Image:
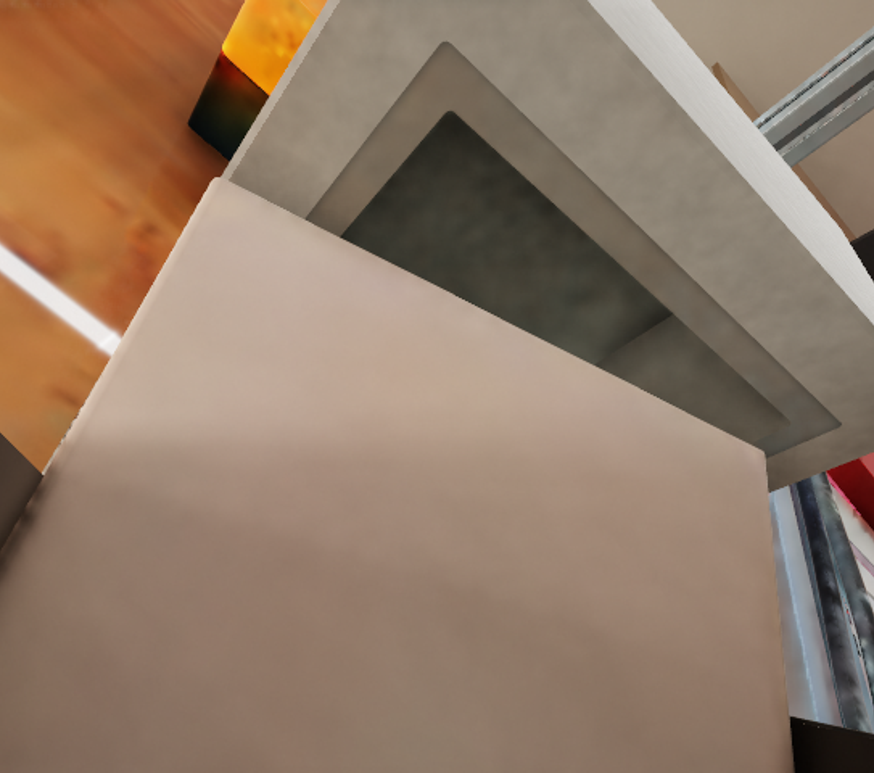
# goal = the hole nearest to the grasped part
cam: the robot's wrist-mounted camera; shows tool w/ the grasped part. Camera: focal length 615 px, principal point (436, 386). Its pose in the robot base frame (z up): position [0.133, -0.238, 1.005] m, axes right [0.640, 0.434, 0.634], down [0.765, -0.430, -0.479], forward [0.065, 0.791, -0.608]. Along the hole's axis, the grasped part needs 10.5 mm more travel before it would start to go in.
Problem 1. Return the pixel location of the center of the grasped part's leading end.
(399, 440)
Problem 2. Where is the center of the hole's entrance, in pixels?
(469, 414)
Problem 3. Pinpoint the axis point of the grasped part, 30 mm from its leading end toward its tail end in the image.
(335, 695)
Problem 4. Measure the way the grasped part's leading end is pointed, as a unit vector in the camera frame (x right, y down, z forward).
[0.19, -0.84, 0.51]
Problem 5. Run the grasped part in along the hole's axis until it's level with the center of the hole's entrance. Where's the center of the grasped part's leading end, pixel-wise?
(412, 383)
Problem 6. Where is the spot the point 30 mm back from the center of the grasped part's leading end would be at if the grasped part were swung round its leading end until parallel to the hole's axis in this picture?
(342, 682)
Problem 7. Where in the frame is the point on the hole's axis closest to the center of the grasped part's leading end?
(461, 472)
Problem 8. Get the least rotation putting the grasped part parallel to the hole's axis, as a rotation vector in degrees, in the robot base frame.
[-11, -5, -6]
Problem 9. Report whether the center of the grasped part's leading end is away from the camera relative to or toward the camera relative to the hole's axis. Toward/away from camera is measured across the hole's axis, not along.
Toward
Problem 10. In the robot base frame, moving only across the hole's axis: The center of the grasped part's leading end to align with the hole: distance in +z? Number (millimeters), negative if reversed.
1.2
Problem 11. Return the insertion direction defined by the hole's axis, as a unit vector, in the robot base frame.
[-0.41, 0.91, 0.00]
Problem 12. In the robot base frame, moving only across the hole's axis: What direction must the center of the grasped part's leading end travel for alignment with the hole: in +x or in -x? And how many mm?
+x, 8.9 mm
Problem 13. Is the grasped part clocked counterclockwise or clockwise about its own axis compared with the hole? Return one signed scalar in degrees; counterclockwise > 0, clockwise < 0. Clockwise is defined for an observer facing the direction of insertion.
10
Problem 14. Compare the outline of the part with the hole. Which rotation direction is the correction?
Clockwise
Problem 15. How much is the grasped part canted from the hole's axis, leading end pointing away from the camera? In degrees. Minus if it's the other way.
-13
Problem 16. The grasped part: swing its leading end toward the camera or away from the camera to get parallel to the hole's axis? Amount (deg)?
Away, 13°
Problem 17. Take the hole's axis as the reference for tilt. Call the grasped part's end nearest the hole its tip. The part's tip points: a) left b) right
b
